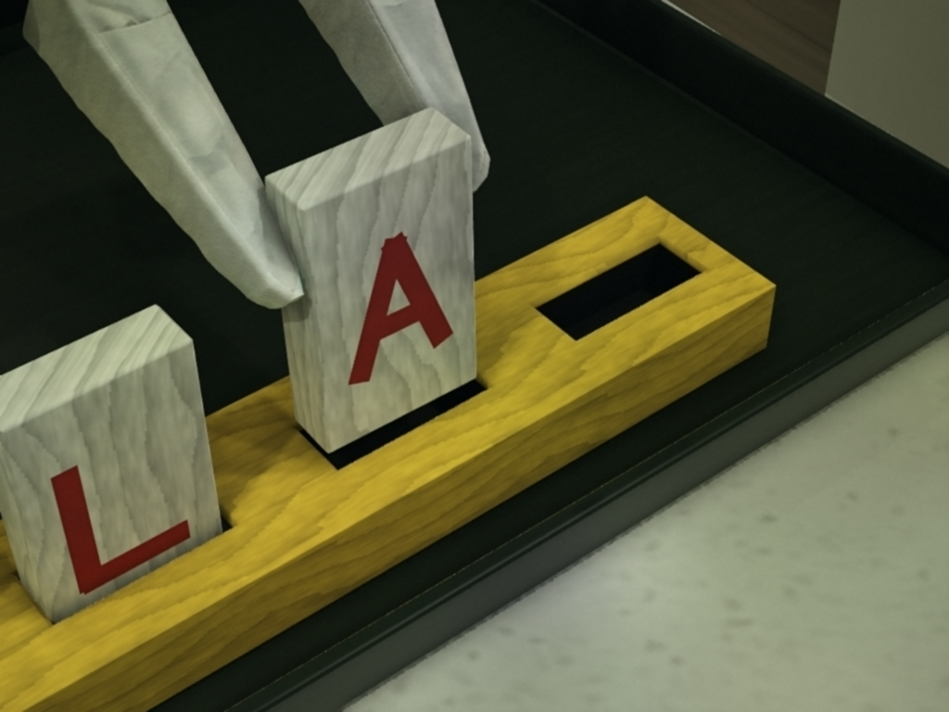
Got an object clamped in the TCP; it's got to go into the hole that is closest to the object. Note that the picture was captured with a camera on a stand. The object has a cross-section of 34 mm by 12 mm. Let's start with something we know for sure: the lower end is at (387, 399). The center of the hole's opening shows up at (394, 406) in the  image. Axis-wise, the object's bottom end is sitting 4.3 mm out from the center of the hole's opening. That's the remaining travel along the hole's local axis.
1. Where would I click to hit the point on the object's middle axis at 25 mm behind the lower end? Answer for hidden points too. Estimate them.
(379, 297)

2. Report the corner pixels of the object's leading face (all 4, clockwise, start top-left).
(293, 420), (442, 346), (478, 379), (328, 456)

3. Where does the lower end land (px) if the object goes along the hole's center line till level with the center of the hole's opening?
(388, 416)

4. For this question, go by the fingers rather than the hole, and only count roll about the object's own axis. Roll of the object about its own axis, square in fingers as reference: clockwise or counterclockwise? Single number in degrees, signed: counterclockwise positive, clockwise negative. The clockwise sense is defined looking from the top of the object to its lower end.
-0.4

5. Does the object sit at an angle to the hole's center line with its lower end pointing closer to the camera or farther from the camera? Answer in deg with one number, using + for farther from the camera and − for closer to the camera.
0.0

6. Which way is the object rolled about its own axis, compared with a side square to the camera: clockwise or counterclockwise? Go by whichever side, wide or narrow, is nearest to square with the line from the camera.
Counterclockwise

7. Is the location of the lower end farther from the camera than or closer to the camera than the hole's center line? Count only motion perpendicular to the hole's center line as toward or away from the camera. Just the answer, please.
Closer

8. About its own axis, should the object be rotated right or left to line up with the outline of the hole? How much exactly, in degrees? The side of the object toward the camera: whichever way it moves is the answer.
1.9 deg right

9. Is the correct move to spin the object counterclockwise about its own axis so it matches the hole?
Yes

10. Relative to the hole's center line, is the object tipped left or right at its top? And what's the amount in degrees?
1.0 deg left
